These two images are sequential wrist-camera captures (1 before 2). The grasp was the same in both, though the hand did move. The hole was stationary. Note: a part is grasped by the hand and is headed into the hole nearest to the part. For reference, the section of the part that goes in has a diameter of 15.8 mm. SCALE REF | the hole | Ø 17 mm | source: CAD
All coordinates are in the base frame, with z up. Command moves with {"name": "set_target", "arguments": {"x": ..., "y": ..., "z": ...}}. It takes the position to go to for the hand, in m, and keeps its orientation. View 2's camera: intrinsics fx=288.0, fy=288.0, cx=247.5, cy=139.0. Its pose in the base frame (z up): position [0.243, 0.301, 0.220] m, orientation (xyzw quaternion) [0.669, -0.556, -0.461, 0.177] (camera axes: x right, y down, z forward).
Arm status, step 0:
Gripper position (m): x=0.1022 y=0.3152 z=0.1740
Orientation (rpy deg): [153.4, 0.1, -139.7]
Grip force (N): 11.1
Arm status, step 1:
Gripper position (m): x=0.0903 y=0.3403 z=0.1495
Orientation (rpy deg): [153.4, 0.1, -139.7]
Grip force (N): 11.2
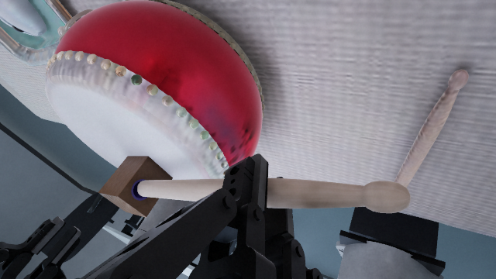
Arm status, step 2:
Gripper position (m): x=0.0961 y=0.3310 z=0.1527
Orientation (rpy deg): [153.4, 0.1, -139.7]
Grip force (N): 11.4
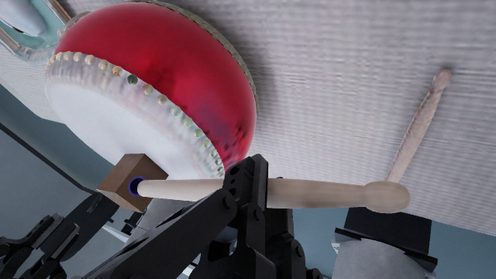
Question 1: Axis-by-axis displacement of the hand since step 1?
x=0.0058 y=-0.0093 z=0.0032
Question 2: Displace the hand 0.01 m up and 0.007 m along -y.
{"name": "set_target", "arguments": {"x": 0.0961, "y": 0.3240, "z": 0.1627}}
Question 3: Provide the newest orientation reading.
[153.4, 0.1, -139.7]
